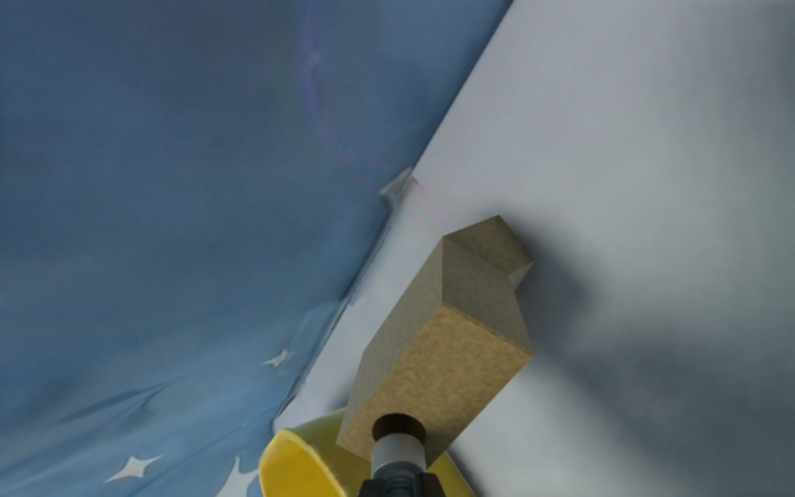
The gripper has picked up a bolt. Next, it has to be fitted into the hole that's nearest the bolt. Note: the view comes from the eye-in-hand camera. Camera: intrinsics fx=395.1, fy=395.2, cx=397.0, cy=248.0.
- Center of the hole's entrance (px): [399, 434]
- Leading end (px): [397, 450]
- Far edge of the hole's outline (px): [396, 454]
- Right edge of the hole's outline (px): [426, 438]
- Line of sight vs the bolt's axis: 50°
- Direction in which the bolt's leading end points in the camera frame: [-0.04, -0.39, 0.92]
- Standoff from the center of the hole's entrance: 2.3 mm
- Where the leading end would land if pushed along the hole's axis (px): [398, 443]
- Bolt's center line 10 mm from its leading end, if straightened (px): [393, 488]
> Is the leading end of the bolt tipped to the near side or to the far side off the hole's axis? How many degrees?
0°
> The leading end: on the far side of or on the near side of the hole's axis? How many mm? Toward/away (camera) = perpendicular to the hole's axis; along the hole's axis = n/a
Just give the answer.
Far side, 3.0 mm
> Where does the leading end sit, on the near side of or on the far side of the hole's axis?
Far side
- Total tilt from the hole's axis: 8°
